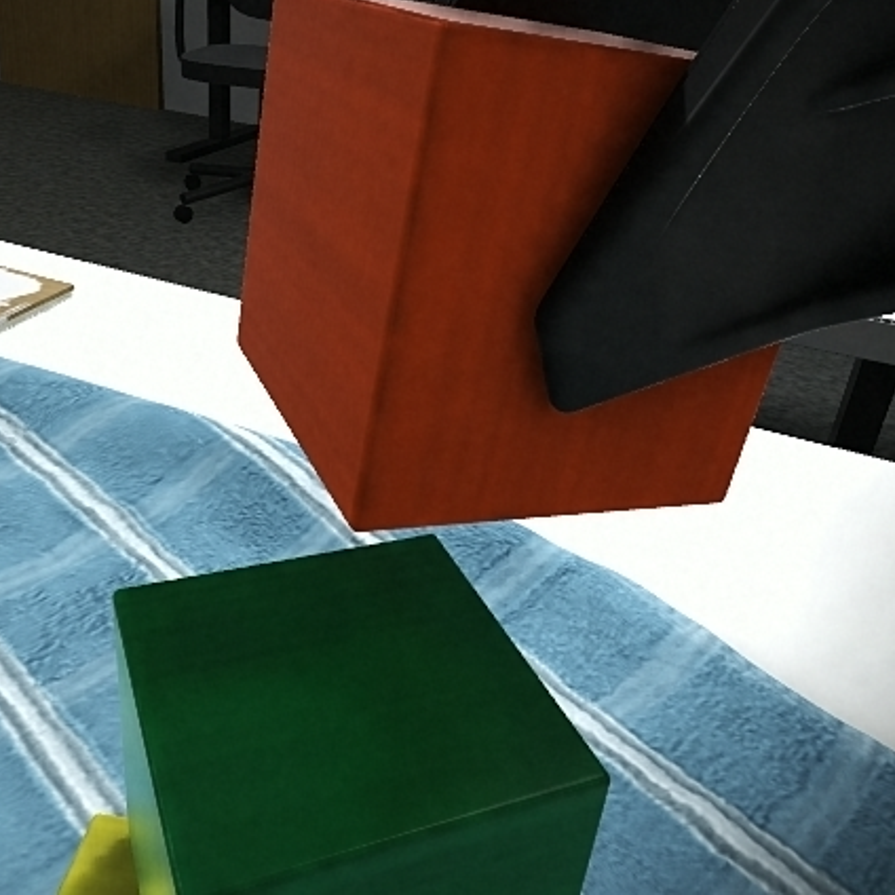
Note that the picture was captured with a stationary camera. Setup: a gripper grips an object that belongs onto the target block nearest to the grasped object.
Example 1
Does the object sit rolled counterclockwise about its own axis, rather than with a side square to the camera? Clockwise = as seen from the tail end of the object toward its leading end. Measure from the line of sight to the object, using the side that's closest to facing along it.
yes

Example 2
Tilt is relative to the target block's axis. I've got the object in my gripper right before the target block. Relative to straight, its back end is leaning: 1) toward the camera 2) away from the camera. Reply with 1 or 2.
2

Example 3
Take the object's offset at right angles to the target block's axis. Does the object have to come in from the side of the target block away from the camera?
Yes

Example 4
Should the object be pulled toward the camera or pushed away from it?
pulled

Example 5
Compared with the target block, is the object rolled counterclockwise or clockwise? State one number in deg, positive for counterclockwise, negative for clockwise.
0

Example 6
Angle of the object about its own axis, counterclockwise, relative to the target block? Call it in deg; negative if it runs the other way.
0

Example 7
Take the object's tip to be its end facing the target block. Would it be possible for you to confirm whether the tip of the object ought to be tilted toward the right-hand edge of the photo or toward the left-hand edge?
It ought to be tilted toward the right-hand edge.

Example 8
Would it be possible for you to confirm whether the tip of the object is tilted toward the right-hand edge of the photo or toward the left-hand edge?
It is tilted toward the left-hand edge.

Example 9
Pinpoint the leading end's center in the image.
[459, 419]

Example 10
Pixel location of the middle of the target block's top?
[339, 672]

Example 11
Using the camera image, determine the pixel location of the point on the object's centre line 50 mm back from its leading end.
[545, 27]

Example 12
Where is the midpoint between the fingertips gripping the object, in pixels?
[438, 279]

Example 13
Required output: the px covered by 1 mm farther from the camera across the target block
5.8

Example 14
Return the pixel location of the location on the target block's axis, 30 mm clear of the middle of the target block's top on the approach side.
[353, 473]

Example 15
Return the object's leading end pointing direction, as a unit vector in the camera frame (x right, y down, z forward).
[-0.16, 0.90, 0.40]

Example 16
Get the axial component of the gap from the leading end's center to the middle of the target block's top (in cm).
2.6 cm

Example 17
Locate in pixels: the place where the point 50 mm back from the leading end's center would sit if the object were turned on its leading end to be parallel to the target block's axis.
[510, 25]

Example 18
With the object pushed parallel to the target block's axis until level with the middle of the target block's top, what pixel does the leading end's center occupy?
[439, 572]
